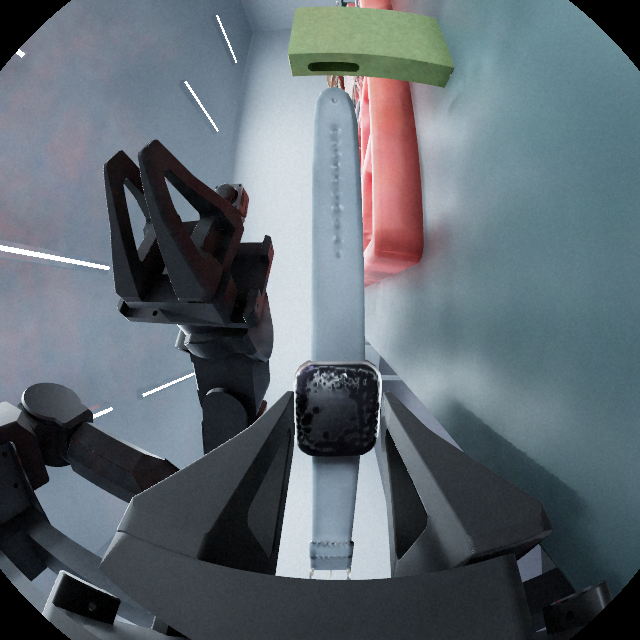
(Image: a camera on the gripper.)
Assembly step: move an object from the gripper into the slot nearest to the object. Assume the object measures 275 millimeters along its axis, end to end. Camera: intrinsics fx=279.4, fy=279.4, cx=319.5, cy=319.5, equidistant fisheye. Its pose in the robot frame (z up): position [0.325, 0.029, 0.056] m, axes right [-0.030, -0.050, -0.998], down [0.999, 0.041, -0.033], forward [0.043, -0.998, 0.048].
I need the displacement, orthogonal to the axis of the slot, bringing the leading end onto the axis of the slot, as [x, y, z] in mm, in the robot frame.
[0.0, 11.2, 0.3]
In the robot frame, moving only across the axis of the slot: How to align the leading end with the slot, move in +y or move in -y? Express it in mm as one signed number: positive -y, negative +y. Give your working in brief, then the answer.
Move right ≈ -0.5 mm, along [0.00, -0.02, -1.00]
Move away from the camera ≈ -11.2 mm, along [0.00, -1.00, 0.02]
y: -0.5 × -0.02 + -11.2 × -1.0 = 11.2 mm
=> -11.2
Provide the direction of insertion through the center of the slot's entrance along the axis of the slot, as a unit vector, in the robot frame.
[-1.00, 0.00, 0.00]
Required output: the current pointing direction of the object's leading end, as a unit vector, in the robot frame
[-1.00, -0.01, 0.03]
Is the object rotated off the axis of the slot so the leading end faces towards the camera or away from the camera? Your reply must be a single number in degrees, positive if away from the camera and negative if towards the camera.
1
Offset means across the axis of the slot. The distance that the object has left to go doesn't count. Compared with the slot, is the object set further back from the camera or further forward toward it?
Further back
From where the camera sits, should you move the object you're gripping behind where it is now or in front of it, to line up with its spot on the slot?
In front
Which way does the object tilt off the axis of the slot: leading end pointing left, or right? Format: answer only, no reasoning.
left
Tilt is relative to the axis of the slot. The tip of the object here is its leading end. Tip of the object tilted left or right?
Left
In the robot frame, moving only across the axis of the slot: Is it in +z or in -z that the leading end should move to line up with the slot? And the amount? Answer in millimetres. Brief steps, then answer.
Move right ≈ -0.5 mm, along [0.00, -0.02, -1.00]
Move away from the camera ≈ -11.2 mm, along [0.00, -1.00, 0.02]
z: -0.5 × -1.0 + -11.2 × 0.02 = 0.3 mm
=> +z, 0.3 mm
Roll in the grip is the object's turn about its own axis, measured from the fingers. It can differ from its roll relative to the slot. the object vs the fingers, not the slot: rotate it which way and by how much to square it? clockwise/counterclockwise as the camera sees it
counterclockwise, 3°
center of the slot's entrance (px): [333, 66]
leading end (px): [334, 88]
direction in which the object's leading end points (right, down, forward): [0.00, -1.00, -0.03]
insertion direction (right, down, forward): [0.03, -1.00, -0.04]
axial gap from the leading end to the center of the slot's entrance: 5.7 mm
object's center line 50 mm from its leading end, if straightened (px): [333, 167]
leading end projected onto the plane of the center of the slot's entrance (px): [334, 81]
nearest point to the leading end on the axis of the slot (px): [333, 73]
